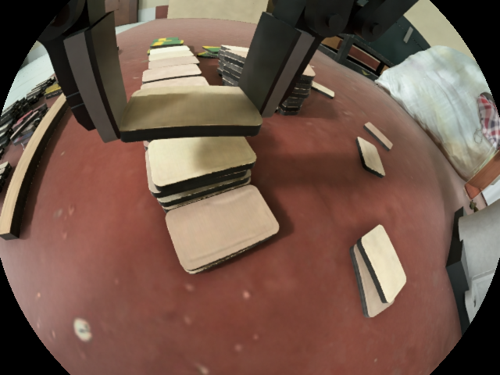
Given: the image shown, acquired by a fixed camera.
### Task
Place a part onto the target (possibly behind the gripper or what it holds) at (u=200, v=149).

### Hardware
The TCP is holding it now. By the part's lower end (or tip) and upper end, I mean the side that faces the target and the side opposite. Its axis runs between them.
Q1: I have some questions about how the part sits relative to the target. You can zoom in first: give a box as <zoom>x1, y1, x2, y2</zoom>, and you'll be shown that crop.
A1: <zoom>80, 40, 300, 260</zoom>
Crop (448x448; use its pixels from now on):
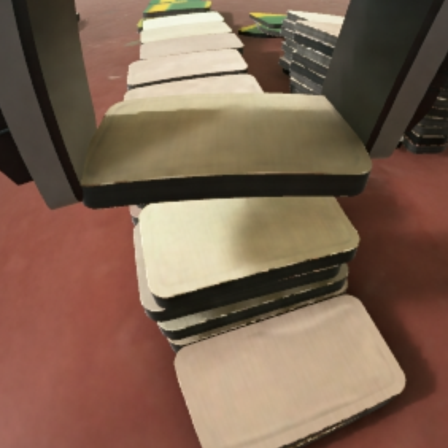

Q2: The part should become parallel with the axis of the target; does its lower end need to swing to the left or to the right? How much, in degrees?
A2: right, 1 degree

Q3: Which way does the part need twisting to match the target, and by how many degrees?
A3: Counterclockwise, 13°

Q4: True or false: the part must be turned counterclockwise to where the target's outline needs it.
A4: True

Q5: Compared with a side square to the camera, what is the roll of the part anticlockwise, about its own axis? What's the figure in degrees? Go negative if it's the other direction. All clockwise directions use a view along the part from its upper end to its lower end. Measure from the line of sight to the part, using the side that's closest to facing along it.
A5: -1

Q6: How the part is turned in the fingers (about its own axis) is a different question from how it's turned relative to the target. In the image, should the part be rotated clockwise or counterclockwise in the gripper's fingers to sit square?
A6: counterclockwise

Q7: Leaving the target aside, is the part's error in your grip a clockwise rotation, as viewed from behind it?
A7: Yes

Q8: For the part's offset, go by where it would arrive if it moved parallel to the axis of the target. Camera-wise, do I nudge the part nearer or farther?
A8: farther

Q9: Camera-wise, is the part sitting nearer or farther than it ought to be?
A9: nearer

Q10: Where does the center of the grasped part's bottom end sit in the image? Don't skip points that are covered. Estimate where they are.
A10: x=223, y=148

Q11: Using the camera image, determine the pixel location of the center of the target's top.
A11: x=245, y=223

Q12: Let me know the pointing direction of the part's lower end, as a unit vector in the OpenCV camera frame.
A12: [-0.22, 0.56, 0.80]

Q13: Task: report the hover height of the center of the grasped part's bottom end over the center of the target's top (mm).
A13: 21.7 mm

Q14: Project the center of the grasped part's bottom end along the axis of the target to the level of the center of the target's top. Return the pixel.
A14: x=226, y=231

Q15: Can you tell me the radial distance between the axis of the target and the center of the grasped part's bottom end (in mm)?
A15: 5.0 mm
